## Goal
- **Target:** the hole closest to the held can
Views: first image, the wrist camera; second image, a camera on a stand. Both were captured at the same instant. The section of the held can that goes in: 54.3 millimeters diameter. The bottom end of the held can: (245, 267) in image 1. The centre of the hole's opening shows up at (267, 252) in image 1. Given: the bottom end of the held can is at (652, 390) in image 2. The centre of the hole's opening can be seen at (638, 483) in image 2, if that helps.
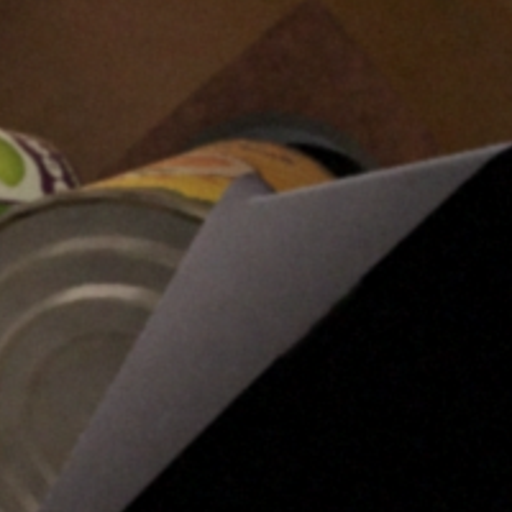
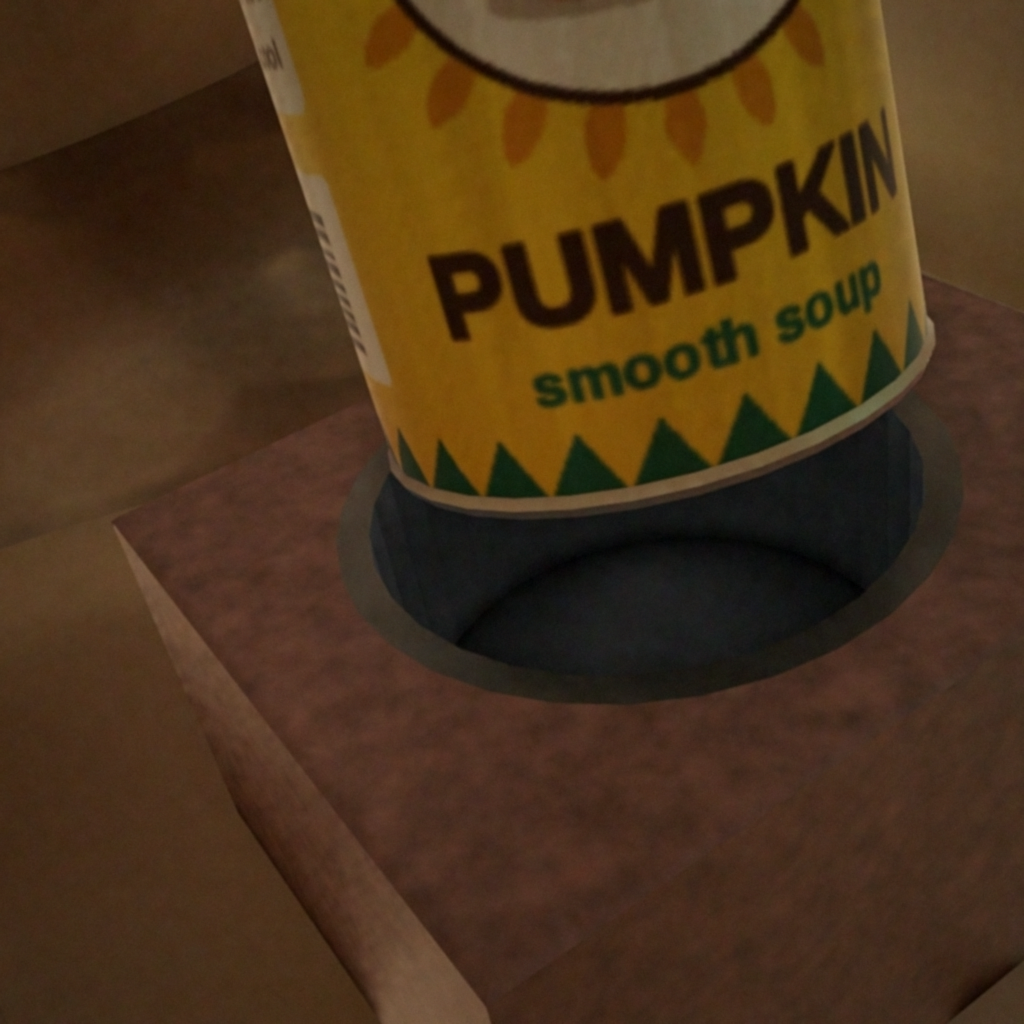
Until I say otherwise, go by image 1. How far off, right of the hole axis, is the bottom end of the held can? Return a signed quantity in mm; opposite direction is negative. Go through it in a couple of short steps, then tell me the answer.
Leading end at (245, 267), hole at (267, 252)
Gap along the axis ≈ 9.0 mm
Pushed straight in, it lands at (256, 266)
Its miss has a component of 11.2 px left
Scale that way ≈ 4.33 px/mm
Offset = 11.2 / 4.33 = 2.6 mm
So: -2.6

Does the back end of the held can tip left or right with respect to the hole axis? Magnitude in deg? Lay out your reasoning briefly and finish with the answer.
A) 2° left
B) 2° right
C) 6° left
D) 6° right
Leading end at (245, 267)
10 mm back along its center line: (237, 277)
If it were straight, that would be at (232, 268)
The difference has a component of 5.2 px right
At about 4.77 px/mm, that's 5.2 / 4.77 = 1.1 mm
Its back end leans asin(1.1 / 10) = 6° that way, so its leading end points left
So: D

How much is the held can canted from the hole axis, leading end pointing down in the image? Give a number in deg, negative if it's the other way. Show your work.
Leading end at (245, 267)
10 mm back along its center line: (237, 277)
If it were straight, that would be at (232, 268)
The difference has a component of 9.5 px down in the image
At about 5.0 px/mm, that's 9.5 / 5.0 = 1.9 mm
Its back end leans asin(1.9 / 10) = 11° that way, so its leading end points up in the image
So: -11

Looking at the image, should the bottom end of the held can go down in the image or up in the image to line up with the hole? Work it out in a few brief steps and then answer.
Leading end at (245, 267), hole at (267, 252)
Gap along the axis ≈ 9.0 mm
Pushed straight in, it lands at (256, 266)
Its miss has a component of 14.0 px down in the image
Scale that way ≈ 4.5 px/mm
Offset = 14.0 / 4.5 = 3.1 mm
So: up
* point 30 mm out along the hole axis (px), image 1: (228, 252)
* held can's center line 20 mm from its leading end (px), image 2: (605, 195)
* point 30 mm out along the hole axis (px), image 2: (599, 211)
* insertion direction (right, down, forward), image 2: [0.17, 0.80, 0.58]
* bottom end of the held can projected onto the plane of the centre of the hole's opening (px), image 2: (662, 463)

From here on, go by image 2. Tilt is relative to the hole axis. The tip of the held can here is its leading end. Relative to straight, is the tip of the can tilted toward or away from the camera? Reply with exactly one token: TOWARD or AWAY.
TOWARD

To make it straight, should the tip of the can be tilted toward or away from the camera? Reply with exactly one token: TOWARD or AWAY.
AWAY
